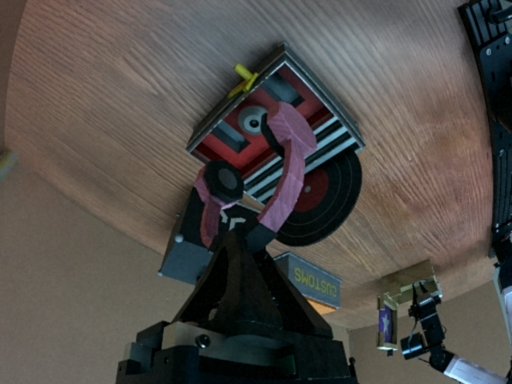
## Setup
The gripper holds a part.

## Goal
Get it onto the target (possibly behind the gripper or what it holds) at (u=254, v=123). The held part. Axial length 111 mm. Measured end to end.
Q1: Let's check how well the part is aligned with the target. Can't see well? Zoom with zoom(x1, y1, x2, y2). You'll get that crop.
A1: zoom(170, 90, 320, 240)
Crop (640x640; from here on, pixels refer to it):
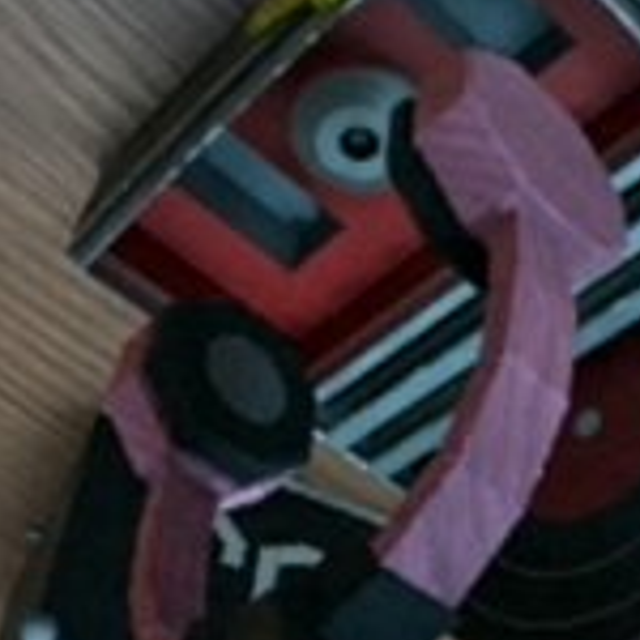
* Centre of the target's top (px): [359, 144]
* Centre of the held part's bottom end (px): [355, 237]
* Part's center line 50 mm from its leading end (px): [332, 399]
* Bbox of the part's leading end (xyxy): [171, 54, 580, 382]
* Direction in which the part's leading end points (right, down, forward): [0.08, -0.73, 0.68]
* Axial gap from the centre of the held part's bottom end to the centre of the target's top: 46.3 mm
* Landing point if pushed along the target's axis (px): [369, 131]
